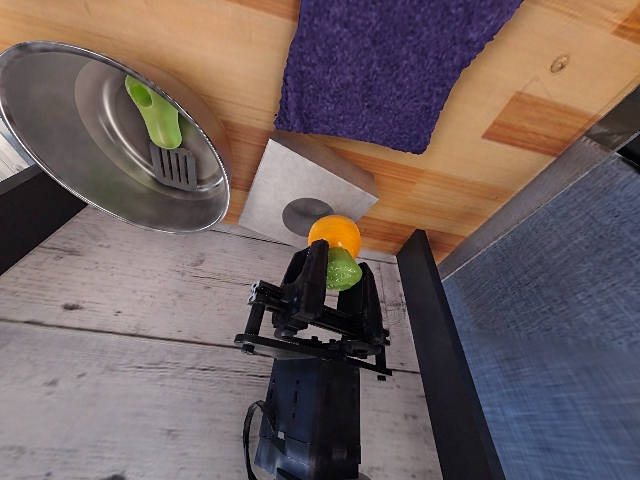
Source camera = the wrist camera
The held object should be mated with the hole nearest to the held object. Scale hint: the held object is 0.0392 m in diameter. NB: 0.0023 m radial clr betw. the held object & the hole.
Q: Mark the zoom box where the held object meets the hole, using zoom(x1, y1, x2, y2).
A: zoom(230, 130, 410, 310)
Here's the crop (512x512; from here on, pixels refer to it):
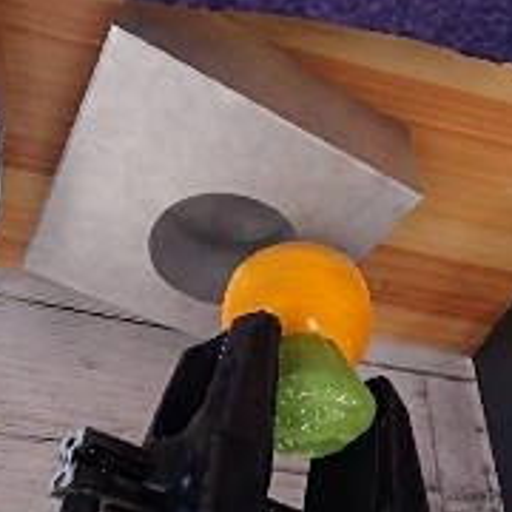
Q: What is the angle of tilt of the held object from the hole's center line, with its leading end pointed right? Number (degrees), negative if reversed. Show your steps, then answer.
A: Leading end at (293, 290)
50 mm back along its center line: (309, 438)
If it were straight, that would be at (290, 449)
The difference has a component of 17.4 px right
At about 4.48 px/mm, that's 17.4 / 4.48 = 3.9 mm
Its tail end leans asin(3.9 / 50) = 4° that way, so its leading end points left
Answer: -4
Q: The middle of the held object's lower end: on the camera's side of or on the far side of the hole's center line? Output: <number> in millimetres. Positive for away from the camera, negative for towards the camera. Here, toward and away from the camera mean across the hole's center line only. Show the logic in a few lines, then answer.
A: Leading end at (293, 290), hole at (224, 254)
Gap along the axis ≈ 9.5 mm
Pushed straight in, it lands at (294, 267)
Its miss has a component of 7.6 px away from the camera
Scale that way ≈ 2.53 px/mm
Offset = 7.6 / 2.53 = 3.0 mm
Answer: 3.0
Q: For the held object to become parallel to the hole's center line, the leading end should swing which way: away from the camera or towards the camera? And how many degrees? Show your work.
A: If it were straight, the held object would be seen about 46° from end-on
It's seen about 41° from end-on
Its tail end leans 46 - 41 = 5° towards the camera, so its leading end points away from the camera
Answer: towards, 5°
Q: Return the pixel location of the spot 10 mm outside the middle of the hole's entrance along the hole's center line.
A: (221, 278)
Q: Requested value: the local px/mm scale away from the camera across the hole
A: 2.6
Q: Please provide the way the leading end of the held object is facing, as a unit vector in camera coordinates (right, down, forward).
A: [-0.03, -0.68, 0.73]
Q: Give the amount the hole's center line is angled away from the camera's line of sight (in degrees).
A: 43°
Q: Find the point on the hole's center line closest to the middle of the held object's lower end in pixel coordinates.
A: (221, 277)
